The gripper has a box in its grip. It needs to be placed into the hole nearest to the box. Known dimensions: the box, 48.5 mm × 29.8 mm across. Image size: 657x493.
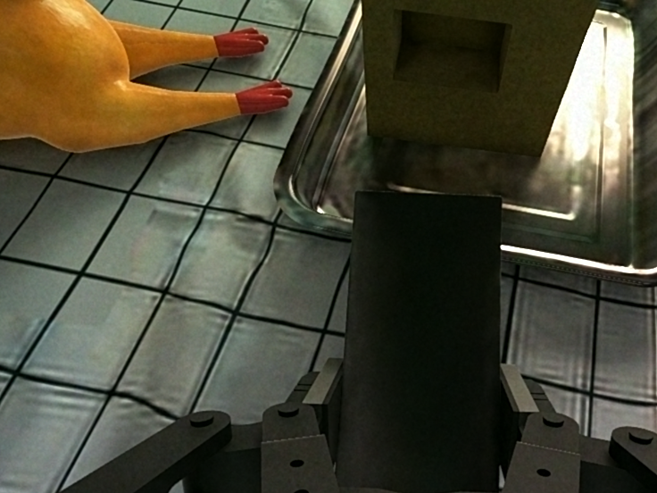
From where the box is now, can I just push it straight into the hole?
Not yet. Tilt the box's tail end 5° left and 12° toward the camera, pivoting on its leading end. Roll it 2° clockwise, as seen from its tail end. Then push it straight in.
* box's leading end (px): x=428, y=214
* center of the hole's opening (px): x=449, y=54
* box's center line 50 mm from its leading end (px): x=422, y=351
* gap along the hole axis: 90.0 mm
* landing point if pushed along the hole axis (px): x=449, y=54
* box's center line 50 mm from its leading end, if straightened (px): x=411, y=339
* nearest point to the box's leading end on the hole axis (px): x=428, y=213
